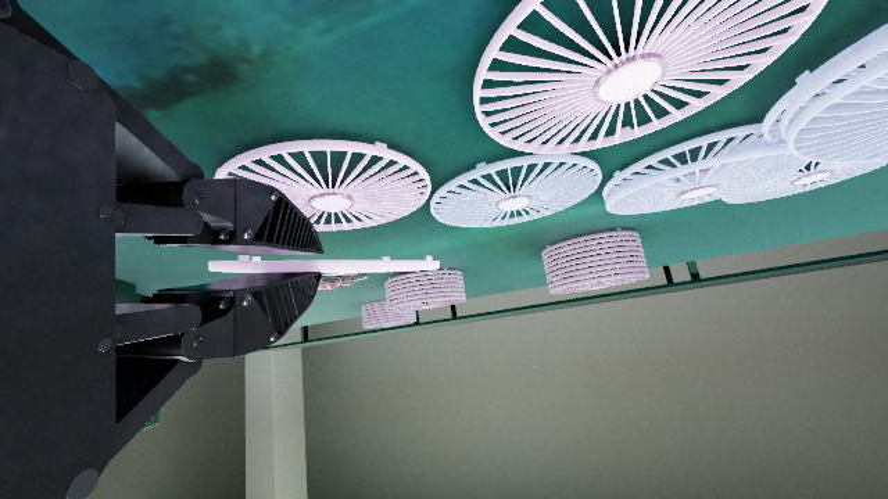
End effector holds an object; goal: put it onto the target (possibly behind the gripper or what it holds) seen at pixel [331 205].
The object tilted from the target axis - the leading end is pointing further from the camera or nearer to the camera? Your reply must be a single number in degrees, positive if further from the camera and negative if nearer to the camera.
-14
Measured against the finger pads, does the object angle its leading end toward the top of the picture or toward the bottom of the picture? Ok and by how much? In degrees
Up, 89 degrees
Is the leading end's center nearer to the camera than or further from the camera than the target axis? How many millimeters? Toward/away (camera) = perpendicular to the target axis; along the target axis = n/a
Hard to tell from this view: probably between 11.0 mm nearer and 1.0 mm further. I'd look again from closer, or from another side.
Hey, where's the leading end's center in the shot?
(333, 256)
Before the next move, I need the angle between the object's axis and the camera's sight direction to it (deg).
90 degrees
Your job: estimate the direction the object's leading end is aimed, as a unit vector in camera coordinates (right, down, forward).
[0.00, -1.00, 0.03]
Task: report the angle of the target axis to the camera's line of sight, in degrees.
68 degrees
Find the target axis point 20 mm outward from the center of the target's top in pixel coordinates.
(333, 232)
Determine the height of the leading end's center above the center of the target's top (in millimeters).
37.9 mm
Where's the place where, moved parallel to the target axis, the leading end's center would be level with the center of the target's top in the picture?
(330, 203)
